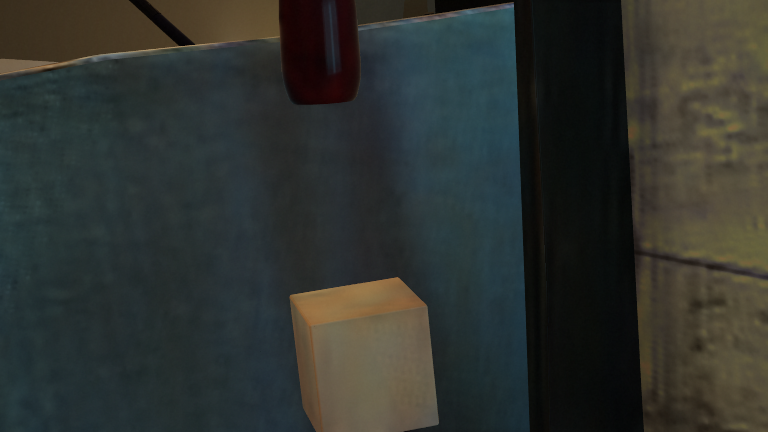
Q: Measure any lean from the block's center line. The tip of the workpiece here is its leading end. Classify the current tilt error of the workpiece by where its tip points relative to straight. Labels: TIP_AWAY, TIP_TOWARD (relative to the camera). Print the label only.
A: TIP_TOWARD

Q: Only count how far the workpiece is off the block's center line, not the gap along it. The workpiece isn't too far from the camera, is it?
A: Yes, it is.

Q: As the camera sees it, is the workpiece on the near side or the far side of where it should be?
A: the far side

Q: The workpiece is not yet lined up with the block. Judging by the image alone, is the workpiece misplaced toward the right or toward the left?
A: Toward the left

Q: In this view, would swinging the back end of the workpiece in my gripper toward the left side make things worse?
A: No

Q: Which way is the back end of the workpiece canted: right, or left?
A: It's canted right.

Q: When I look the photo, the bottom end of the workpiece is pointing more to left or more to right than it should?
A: left
